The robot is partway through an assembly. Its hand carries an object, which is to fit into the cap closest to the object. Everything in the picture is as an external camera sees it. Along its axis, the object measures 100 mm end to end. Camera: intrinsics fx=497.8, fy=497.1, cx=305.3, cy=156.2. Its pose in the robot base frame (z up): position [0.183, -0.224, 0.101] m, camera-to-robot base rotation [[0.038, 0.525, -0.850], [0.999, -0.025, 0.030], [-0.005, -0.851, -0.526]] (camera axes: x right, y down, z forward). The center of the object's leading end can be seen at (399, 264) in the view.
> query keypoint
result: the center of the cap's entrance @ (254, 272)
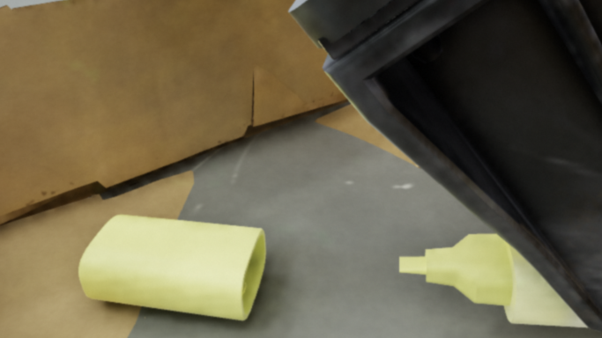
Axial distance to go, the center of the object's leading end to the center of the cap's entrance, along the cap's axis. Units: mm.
35.2 mm

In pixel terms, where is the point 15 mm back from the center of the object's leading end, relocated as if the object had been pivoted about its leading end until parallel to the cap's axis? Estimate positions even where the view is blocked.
(466, 272)

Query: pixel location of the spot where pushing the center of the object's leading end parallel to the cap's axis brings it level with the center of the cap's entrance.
(251, 247)

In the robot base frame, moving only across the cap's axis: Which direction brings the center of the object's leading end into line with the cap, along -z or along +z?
-z

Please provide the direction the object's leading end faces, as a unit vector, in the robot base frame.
[-0.20, -0.98, -0.10]

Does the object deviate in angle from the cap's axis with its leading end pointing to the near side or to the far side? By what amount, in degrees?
Far side, 4°

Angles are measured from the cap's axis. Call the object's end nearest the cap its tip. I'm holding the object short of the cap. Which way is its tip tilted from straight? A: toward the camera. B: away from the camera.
B

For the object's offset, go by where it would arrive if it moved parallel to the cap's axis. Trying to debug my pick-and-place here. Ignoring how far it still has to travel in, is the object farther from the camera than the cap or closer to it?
Closer

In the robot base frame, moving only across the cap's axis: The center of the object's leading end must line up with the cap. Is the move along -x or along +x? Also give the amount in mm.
-x, 0.7 mm

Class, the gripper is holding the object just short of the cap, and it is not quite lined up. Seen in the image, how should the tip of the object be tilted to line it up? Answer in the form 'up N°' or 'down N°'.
up 4°

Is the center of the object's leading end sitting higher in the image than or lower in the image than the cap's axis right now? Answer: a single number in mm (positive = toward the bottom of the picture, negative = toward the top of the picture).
-5.9

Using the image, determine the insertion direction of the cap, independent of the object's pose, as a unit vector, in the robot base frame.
[-0.20, -0.98, 0.00]
